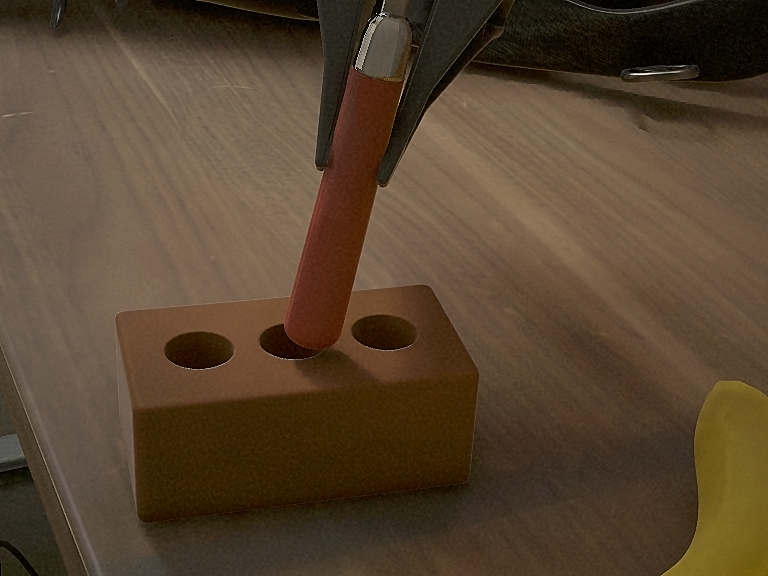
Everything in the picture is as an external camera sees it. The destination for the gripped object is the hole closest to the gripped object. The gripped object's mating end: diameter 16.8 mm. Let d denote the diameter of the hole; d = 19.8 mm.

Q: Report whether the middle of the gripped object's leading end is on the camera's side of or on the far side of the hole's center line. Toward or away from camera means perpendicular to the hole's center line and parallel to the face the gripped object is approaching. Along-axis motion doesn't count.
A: camera's side
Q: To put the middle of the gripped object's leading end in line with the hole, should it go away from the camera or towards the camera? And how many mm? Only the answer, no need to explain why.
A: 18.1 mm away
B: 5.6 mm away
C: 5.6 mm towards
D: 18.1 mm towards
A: B
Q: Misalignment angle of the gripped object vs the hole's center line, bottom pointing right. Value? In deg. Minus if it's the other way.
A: -10.0
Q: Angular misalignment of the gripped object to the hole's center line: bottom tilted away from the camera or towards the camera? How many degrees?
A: away, 1.1°
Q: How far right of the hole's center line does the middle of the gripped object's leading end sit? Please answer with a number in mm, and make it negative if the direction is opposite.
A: 4.4
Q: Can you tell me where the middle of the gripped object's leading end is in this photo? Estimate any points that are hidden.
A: (308, 342)
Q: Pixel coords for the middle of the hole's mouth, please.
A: (293, 340)
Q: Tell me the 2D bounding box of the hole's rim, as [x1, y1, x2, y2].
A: [260, 323, 327, 359]
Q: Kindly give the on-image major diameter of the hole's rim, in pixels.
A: 67 px
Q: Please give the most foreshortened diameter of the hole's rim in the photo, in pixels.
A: 36 px
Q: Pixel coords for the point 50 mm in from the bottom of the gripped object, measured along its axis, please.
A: (347, 192)
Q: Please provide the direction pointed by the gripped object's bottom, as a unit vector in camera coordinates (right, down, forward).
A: [-0.24, 0.83, 0.50]
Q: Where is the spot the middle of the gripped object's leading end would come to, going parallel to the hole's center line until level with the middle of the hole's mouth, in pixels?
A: (308, 351)
